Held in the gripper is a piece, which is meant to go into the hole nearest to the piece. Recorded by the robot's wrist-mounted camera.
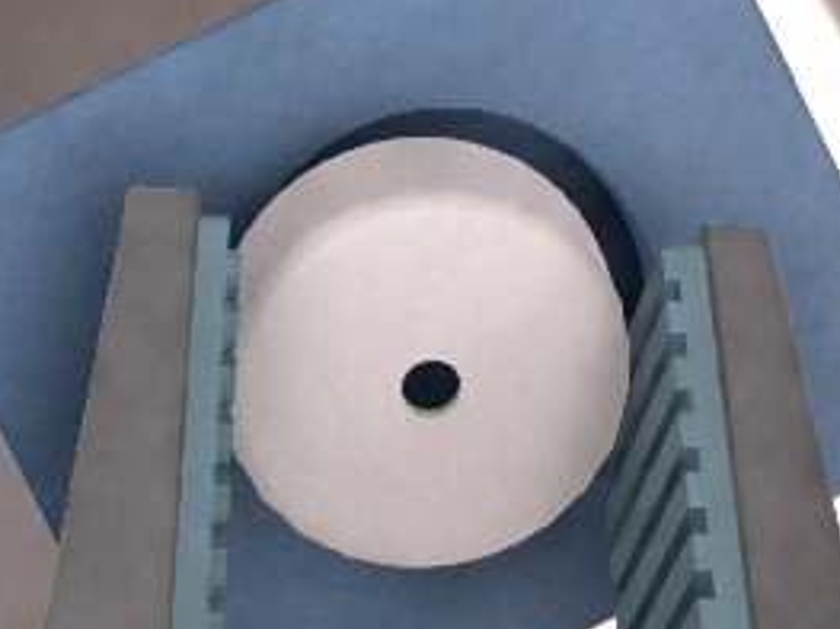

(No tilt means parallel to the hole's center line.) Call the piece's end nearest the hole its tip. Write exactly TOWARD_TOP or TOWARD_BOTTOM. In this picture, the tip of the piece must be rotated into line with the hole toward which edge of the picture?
TOWARD_BOTTOM

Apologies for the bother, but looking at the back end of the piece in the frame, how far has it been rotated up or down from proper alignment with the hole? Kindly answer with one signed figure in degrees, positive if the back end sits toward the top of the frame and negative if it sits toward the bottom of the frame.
-14°

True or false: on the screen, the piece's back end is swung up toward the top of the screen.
False

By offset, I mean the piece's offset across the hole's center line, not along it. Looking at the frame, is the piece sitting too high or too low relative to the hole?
Too high

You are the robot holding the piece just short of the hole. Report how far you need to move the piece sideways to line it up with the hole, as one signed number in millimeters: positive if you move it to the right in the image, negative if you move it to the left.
+2.8 mm
